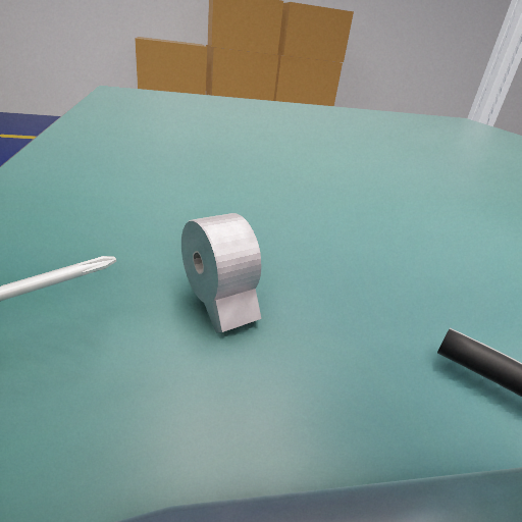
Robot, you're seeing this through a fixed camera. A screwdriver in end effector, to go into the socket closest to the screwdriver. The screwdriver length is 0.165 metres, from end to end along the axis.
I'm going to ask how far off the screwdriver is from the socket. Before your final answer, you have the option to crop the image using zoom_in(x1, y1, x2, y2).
zoom_in(0, 100, 250, 350)
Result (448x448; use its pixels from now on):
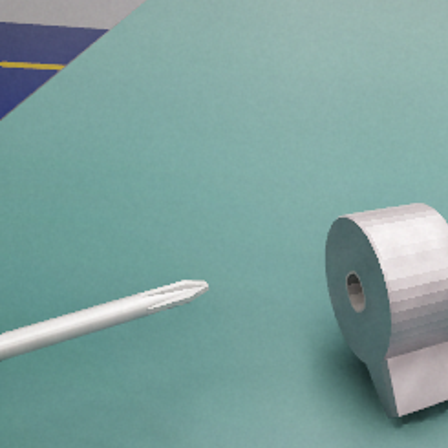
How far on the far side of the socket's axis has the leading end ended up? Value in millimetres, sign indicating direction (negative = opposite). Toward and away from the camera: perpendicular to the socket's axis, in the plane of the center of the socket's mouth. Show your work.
Leading end at [207, 285], socket at [355, 292]
Gap along the axis ≈ 30.4 mm
Pushed straight in, it lands at [359, 255]
Its miss has a component of 11.6 px toward the camera
Scale that way ≈ 1.83 px/mm
Offset = 11.6 / 1.83 = 6.3 mm
Answer: -6.3
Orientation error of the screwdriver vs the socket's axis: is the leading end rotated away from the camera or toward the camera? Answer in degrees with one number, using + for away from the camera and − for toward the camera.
-4
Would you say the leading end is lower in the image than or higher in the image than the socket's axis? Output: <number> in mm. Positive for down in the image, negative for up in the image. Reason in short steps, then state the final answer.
Leading end at [207, 285], socket at [355, 292]
Gap along the axis ≈ 30.4 mm
Pushed straight in, it lands at [359, 255]
Its miss has a component of 34.9 px up in the image
Scale that way ≈ 4.74 px/mm
Offset = 34.9 / 4.74 = 7.4 mm
Answer: -7.4
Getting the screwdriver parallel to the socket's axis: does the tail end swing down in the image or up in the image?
Up
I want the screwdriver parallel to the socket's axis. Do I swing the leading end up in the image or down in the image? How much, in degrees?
6° down
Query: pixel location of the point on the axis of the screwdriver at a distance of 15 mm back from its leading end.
[119, 311]
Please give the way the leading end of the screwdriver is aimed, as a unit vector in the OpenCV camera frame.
[0.83, -0.31, 0.46]
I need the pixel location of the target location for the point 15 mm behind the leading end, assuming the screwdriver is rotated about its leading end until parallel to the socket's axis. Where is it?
[117, 303]
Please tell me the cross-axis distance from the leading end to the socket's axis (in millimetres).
9.7
